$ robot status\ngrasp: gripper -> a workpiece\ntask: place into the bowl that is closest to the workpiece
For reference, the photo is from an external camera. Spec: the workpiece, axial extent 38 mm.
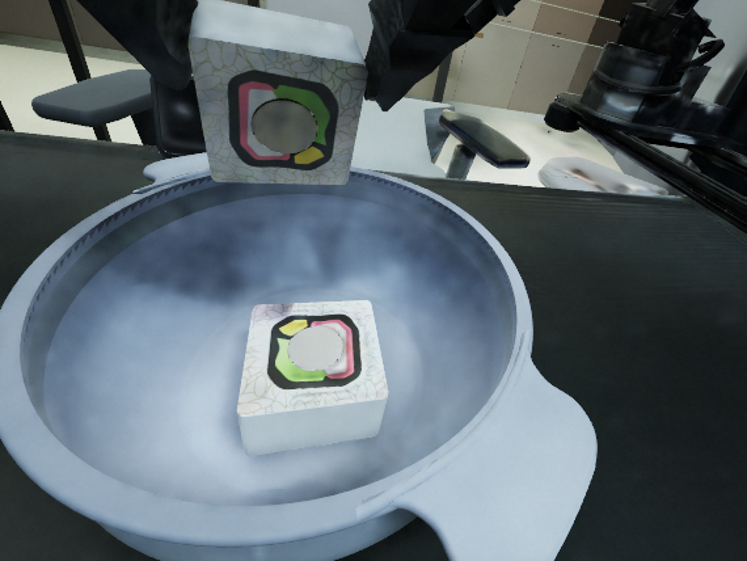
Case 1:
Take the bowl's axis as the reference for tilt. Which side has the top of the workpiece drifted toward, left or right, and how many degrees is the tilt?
Right, 3°
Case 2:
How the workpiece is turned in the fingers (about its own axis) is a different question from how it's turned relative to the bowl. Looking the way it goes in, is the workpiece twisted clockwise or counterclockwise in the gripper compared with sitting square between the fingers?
It's twisted counterclockwise in the gripper.
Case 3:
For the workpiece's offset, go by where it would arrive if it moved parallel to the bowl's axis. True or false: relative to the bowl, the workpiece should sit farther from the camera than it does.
False
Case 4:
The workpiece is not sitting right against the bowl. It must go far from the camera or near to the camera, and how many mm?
Near to the camera, by 33.2 mm.
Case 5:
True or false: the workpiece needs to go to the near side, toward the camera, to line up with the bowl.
True
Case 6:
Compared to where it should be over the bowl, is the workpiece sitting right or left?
left
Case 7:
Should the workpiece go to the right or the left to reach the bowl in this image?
The right
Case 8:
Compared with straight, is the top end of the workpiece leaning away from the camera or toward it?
Toward
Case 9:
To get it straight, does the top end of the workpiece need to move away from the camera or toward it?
Away
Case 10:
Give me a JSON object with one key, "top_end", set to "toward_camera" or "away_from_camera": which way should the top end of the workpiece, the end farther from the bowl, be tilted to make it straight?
{"top_end": "away_from_camera"}
